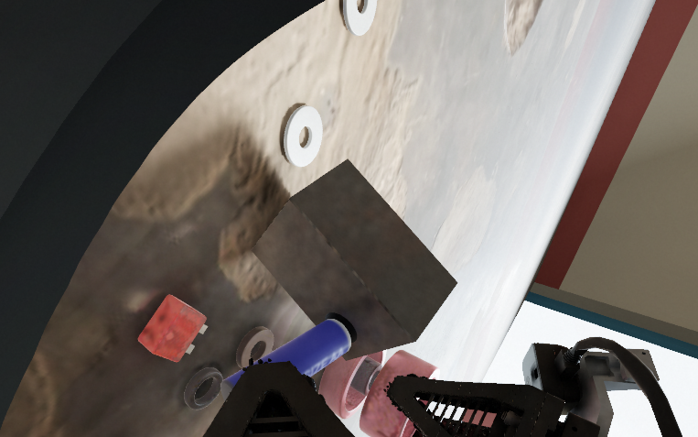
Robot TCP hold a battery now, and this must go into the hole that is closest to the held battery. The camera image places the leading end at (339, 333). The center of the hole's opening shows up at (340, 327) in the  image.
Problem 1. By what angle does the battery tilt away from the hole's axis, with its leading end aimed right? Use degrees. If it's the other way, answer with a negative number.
+12
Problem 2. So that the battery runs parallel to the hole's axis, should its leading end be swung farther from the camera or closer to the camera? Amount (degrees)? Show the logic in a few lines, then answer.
If it were straight, the battery would be seen about 58° from end-on
It's seen about 52° from end-on
Its back end leans 58 - 52 = 6° closer to the camera, so its leading end points farther from the camera
=> closer, 6°
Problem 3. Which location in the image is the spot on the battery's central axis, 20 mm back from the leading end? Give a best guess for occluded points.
(304, 355)
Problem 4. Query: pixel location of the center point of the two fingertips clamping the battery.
(270, 379)
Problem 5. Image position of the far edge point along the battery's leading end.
(332, 340)
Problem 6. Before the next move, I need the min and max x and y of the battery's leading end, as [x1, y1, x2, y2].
[327, 318, 353, 348]
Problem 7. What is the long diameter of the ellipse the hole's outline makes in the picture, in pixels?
39 px
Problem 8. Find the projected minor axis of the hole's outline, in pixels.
20 px
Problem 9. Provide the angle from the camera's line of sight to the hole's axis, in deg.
57°
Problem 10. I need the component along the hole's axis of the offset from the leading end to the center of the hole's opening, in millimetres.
2.4 mm
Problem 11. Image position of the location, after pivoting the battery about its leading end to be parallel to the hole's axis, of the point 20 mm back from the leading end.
(309, 366)
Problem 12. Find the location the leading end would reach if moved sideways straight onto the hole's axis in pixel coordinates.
(337, 331)
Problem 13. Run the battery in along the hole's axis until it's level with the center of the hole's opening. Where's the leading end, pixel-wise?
(343, 329)
